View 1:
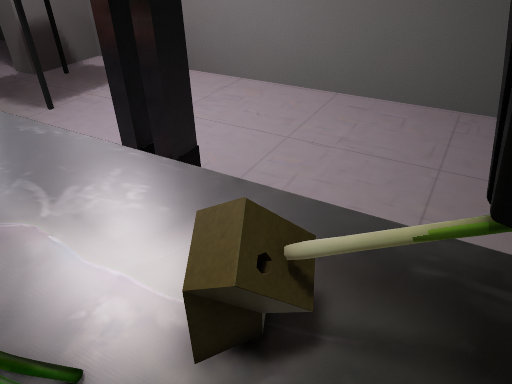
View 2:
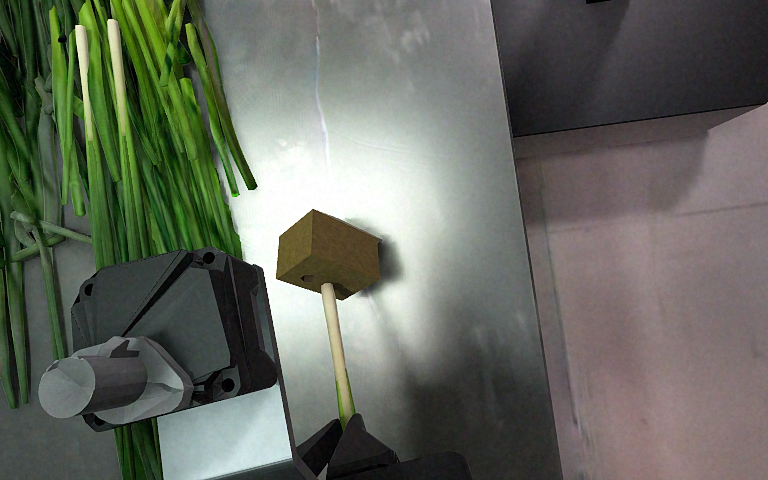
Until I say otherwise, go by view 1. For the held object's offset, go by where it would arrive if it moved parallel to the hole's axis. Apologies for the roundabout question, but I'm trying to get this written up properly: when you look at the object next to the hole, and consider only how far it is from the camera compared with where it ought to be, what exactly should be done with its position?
Move it closer to the camera
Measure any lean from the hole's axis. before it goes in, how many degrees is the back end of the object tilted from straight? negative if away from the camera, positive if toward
-10°
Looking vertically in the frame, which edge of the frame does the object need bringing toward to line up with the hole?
The bottom edge
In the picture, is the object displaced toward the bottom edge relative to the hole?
No
